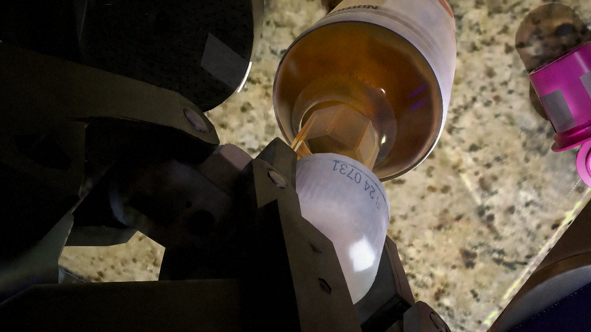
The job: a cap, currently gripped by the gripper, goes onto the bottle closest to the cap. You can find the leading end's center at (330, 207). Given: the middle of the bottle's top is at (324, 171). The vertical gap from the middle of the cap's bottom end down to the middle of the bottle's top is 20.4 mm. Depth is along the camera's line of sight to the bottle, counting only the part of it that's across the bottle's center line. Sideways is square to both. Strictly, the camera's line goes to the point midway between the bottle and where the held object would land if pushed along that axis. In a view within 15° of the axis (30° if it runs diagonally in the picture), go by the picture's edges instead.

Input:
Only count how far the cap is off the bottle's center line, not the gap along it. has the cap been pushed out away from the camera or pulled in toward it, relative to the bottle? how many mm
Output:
pulled in toward the camera, 2.6 mm

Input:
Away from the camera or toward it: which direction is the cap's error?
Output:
Toward the camera.

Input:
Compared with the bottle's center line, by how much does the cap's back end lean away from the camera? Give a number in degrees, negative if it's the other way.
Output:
+1

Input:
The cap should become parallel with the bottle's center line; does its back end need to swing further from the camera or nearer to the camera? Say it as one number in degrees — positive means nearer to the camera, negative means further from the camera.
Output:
+1

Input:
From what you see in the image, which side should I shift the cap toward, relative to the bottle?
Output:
The left

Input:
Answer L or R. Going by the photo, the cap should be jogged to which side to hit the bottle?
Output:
L

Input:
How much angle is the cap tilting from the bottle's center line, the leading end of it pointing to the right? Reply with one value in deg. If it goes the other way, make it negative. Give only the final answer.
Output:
-1
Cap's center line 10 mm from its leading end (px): (321, 227)
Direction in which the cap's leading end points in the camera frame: [0.27, -0.43, 0.86]
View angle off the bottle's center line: 28°
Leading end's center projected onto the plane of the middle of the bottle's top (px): (346, 173)
